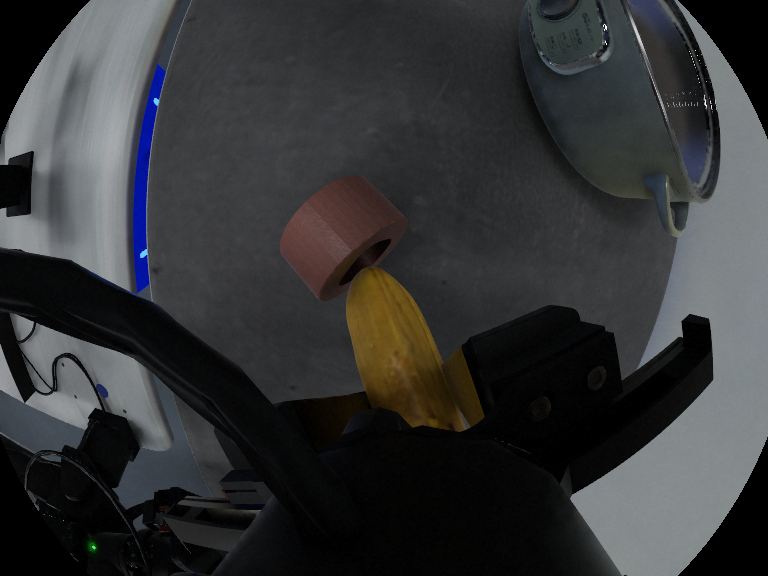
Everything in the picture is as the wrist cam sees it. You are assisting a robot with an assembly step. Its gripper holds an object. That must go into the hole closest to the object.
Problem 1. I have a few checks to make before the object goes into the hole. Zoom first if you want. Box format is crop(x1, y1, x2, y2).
crop(260, 150, 560, 450)
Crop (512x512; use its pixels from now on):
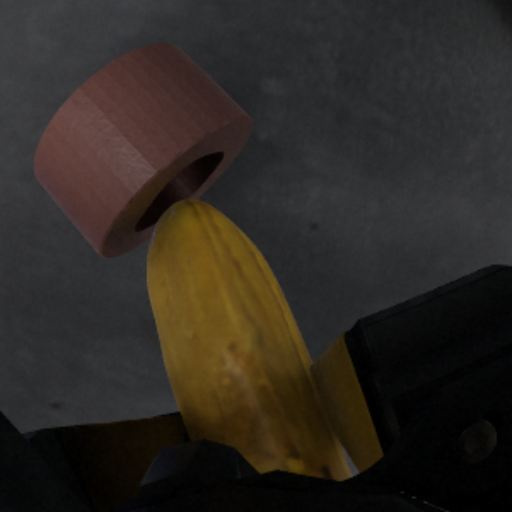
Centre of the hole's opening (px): (179, 191)
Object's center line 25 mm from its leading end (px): (208, 284)
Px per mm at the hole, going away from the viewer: 0.7
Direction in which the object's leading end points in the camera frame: [-0.36, -0.90, 0.25]
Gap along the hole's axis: 3.1 mm
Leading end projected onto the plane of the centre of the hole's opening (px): (170, 195)
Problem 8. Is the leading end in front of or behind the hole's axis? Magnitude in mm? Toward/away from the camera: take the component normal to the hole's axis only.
Hard to tell from this view: probably between 11.0 mm in front and 0.0 mm. A closer look or another angle would help.
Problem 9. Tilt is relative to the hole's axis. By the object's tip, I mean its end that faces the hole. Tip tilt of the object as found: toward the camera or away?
As found, the tip is tilted 10° away from the camera.
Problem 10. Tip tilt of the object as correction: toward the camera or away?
As correction, the tip should be tilted 10° toward the camera.
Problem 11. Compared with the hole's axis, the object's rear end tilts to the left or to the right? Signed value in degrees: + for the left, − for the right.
20
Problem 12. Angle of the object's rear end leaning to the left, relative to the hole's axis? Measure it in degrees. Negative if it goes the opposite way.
20
